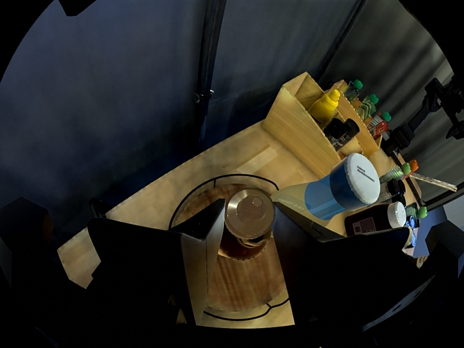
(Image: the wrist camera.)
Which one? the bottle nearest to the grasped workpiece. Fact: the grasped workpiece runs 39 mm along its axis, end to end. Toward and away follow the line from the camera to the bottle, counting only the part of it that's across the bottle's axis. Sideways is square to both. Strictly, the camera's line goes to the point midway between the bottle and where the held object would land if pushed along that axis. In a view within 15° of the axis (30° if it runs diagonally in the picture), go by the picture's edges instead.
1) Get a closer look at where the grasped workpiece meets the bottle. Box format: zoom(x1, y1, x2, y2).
zoom(170, 140, 310, 280)
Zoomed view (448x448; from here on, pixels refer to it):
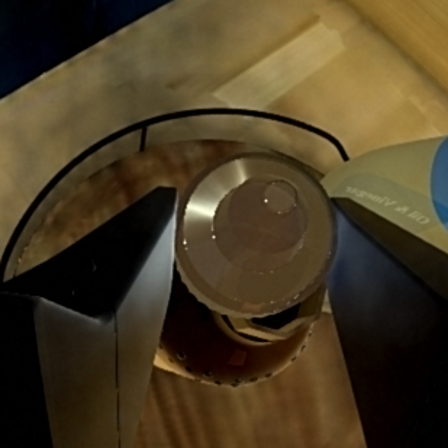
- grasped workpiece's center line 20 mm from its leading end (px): [261, 224]

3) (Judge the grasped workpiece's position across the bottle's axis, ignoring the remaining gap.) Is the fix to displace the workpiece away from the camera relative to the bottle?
Yes

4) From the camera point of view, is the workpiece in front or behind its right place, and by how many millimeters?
In front, 8.8 mm
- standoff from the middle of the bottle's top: 18.0 mm
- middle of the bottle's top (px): [280, 287]
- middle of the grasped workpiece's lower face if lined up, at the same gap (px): [308, 276]

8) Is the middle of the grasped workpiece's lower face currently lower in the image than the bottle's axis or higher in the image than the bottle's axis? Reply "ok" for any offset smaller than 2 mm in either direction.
higher
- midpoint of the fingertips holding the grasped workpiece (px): [240, 217]

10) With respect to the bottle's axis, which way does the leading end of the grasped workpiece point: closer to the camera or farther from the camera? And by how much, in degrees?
9° farther

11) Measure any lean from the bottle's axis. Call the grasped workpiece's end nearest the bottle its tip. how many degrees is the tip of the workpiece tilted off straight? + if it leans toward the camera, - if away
-9°
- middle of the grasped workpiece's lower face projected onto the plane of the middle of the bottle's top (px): [226, 259]
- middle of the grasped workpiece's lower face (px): [247, 245]
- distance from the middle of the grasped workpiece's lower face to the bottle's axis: 14.7 mm
